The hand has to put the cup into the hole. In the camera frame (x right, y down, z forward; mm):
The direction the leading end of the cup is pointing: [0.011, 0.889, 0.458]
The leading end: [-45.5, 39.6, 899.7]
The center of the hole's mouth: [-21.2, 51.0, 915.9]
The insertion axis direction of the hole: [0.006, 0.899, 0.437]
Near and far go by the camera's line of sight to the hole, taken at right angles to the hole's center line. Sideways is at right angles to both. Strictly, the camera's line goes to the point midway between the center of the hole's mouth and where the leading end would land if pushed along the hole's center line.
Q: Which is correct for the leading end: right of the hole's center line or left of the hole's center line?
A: Left
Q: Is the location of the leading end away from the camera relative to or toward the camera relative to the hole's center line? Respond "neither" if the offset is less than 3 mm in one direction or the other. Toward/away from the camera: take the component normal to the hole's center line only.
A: Toward
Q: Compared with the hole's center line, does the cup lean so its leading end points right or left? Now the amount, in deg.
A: 0 degrees
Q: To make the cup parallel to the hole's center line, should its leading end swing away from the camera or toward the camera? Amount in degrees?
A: Toward, 1 degree
